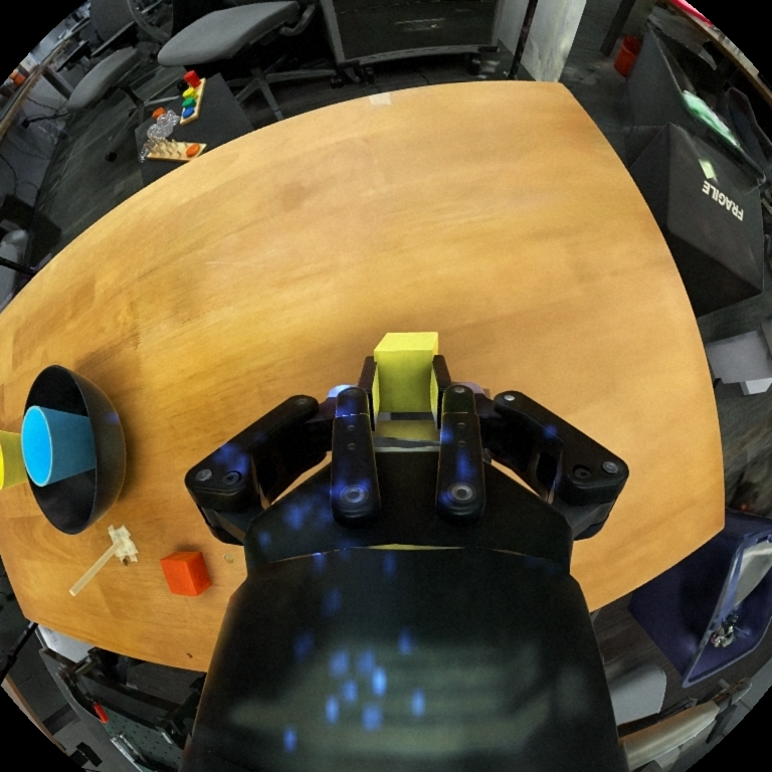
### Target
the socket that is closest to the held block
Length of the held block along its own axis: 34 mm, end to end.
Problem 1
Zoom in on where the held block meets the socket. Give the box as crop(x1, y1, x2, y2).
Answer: crop(360, 330, 480, 450)
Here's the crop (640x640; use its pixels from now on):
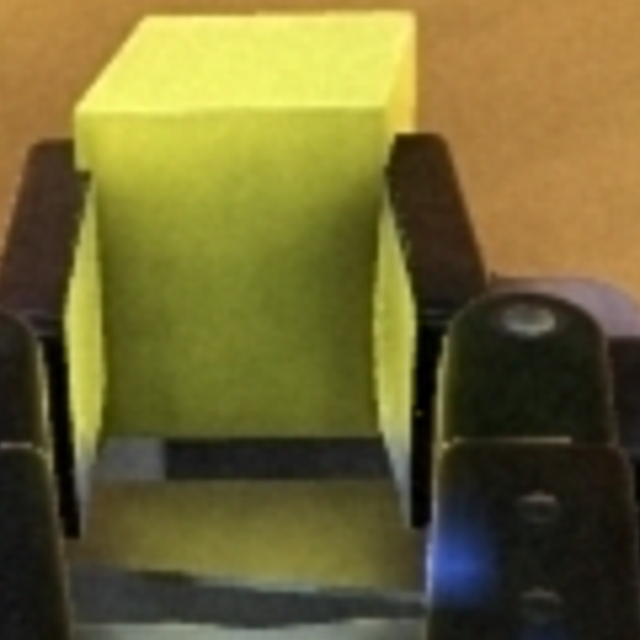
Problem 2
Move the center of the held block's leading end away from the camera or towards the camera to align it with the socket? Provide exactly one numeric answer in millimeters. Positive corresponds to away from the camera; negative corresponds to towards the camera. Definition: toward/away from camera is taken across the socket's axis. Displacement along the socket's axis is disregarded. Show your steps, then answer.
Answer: Leading end at [262, 371], socket at [266, 403]
Gap along the axis ≈ 3.8 mm
Pushed straight in, it lands at [262, 403]
Its miss has a component of 0.1 px away from the camera
Scale that way ≈ 4.77 px/mm
Offset = 0.1 / 4.77 = 0.0 mm
=> 0.0
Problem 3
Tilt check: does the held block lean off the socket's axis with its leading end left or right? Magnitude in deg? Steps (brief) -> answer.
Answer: Leading end at [262, 371]
30 mm back along its center line: [255, 93]
If it were straight, that would be at [253, 93]
The difference has a component of 2.2 px right
At about 10.5 px/mm, that's 2.2 / 10.5 = 0.2 mm
Its rear end leans asin(0.2 / 30) = 0° that way
=> 0°
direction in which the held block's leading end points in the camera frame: [0.05, 0.90, 0.44]
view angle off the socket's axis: 61°
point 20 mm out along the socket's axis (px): [261, 226]
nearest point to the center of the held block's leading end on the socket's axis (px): [265, 371]
